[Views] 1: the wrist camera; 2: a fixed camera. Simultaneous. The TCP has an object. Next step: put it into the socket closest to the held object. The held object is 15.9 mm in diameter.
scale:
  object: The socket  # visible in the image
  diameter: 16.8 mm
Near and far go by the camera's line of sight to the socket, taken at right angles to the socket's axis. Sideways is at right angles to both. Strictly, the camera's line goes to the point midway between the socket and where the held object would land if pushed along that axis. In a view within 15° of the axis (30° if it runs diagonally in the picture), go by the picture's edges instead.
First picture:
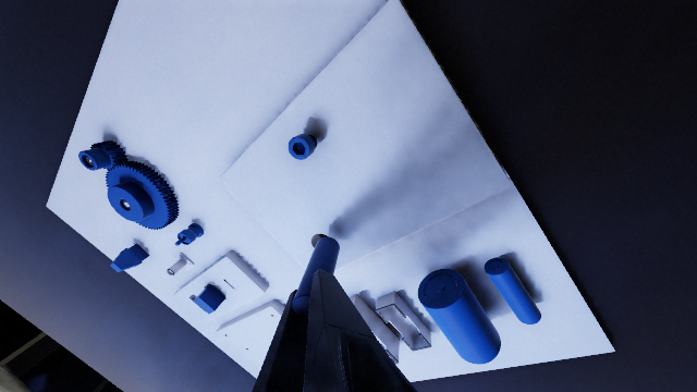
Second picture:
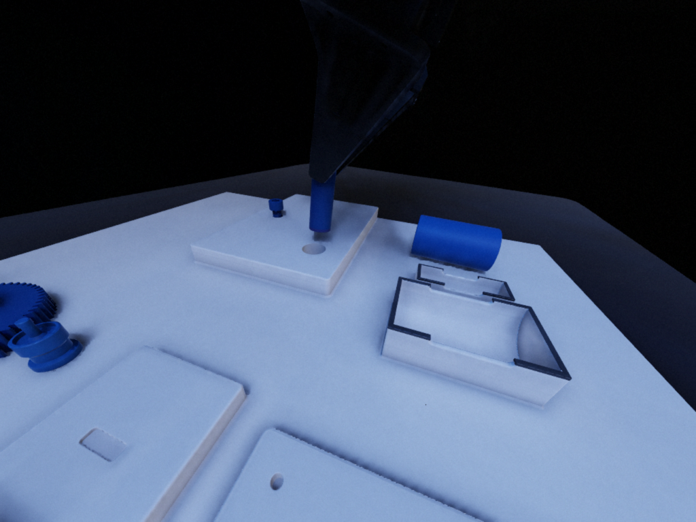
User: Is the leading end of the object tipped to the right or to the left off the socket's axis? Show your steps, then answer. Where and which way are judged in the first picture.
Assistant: Leading end at (328, 246)
30 mm back along its center line: (317, 279)
If it were straight, that would be at (311, 281)
The difference has a component of 4.6 px to the right
At about 1.83 px/mm, that's 4.6 / 1.83 = 2.5 mm
Its tail end leans asin(2.5 / 30) = 5° that way, so its leading end points to the left
Answer: left

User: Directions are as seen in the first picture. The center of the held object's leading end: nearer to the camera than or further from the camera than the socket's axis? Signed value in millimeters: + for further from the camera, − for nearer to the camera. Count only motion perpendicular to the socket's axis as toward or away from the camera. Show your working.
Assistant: The first picture: leading end at (328, 246), socket at (322, 243)
The second picture: leading end at (319, 229), socket at (314, 248)
Let g be the gap along the axis, d the offset away from the first picture's camera, and s the offset to the right in the first picture
s ≈ 4.7 mm
In the first picture it looks 0.0 mm out along the axis: 0.68 g + 0.73 d - 0.01 s = 0.0
In the second picture it looks 14.1 mm out along the axis: 0.88 g - 0.48 d = 14.1
Solving: g = 10.6 mm, d = -9.9 mm
Answer: -9.9

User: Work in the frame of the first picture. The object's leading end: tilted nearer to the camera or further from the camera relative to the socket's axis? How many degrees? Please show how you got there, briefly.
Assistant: If it were straight, the object would be seen about 43° from end-on
It's seen about 37° from end-on
Its tail end leans 43 - 37 = 6° nearer to the camera, so its leading end points further from the camera
Answer: 6° further

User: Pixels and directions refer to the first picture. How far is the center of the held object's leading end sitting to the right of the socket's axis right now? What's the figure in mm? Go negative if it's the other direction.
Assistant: +4.7
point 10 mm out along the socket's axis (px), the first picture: (317, 252)
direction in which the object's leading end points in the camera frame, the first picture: [0.11, -0.39, 0.92]
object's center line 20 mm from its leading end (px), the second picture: (321, 201)
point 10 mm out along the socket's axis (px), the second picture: (313, 236)
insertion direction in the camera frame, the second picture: [-0.06, 0.85, 0.53]
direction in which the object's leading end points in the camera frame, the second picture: [-0.13, 0.90, 0.41]
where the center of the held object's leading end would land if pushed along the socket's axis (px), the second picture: (319, 242)
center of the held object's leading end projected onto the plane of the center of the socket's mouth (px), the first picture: (332, 237)
